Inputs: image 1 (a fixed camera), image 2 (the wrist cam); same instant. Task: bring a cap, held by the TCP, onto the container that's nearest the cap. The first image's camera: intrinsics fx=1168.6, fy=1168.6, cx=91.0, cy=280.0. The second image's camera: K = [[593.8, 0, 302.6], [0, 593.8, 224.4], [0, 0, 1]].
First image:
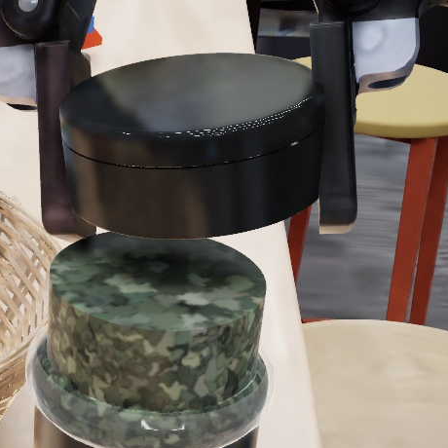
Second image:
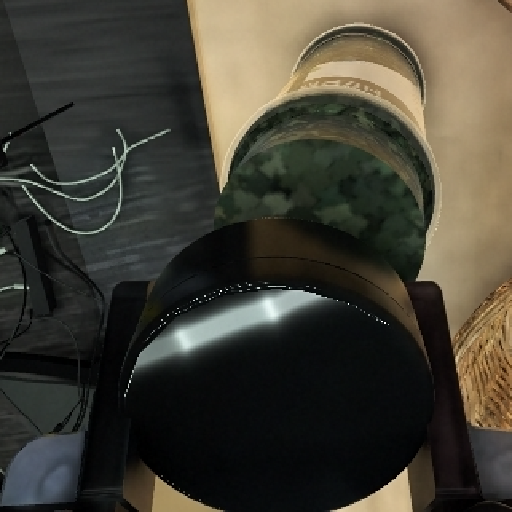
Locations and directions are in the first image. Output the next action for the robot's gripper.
Tilt the cap's back end 9° right, pivoting on its leading end. Shift the cap 6.0 mm left and 13.1 mm toward the camera. Then slide it straight on.

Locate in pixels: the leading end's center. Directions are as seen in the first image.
(197,186)

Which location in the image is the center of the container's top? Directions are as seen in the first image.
(157,275)

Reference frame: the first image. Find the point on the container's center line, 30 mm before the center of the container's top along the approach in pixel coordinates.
(169,127)

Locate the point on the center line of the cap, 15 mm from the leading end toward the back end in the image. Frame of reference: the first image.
(191,112)

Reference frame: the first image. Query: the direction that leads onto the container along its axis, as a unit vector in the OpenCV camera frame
[-0.05, 0.88, 0.47]

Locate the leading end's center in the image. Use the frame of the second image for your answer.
(280,337)

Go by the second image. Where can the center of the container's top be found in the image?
(317,241)

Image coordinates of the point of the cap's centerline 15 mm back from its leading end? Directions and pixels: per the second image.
(277,394)

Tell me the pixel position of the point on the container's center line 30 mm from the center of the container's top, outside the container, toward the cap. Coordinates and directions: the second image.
(291,334)

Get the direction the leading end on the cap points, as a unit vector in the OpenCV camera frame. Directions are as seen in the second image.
[-0.01, -0.45, 0.90]

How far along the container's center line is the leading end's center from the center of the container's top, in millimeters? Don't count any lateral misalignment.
13.5 mm

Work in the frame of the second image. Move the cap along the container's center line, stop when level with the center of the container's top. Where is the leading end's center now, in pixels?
(291,297)

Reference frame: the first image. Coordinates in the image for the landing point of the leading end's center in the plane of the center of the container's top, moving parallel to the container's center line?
(191,248)

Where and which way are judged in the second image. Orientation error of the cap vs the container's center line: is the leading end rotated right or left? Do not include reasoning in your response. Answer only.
Left

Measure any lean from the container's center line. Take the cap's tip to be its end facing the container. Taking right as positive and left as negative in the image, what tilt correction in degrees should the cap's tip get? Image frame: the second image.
9°
